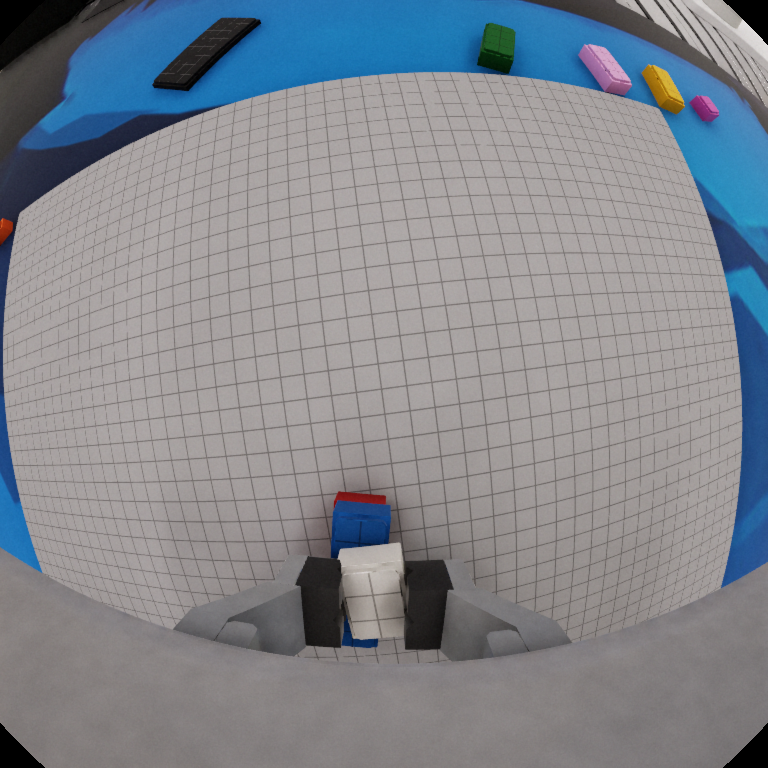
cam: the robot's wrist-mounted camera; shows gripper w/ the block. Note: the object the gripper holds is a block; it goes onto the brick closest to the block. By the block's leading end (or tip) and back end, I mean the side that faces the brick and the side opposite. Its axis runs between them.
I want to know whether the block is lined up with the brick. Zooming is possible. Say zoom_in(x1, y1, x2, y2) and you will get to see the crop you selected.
zoom_in(260, 450, 550, 740)
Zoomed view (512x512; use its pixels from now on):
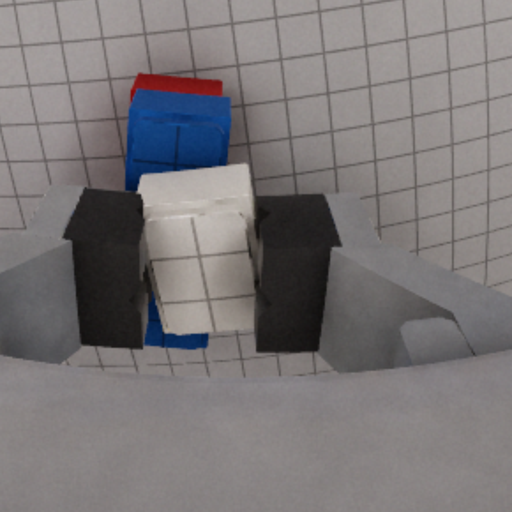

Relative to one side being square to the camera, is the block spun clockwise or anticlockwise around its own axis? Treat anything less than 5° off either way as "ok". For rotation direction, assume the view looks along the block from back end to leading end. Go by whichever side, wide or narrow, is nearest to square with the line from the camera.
Anticlockwise

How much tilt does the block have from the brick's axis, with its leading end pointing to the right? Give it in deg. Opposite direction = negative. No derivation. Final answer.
-0.3

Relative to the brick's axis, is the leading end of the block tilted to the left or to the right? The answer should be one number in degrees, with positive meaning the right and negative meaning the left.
-0.3

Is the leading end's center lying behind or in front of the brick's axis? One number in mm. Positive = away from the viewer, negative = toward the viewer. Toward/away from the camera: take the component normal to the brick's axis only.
-5.7

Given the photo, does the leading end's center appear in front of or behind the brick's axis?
In front

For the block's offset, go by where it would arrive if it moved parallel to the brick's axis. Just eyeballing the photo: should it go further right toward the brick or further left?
It should go further left.

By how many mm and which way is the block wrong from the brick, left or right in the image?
5.4 mm right

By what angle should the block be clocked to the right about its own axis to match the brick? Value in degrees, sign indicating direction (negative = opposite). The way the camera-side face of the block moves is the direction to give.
13.0

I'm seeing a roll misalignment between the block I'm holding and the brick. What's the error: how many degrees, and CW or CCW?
13.0° CCW
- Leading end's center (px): (205, 234)
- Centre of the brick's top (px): (169, 249)
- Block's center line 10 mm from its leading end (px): (204, 272)
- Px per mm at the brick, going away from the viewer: 4.9
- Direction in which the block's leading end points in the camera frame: [0.00, -0.02, 1.00]
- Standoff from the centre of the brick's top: 3.2 mm
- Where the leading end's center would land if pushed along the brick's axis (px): (206, 224)
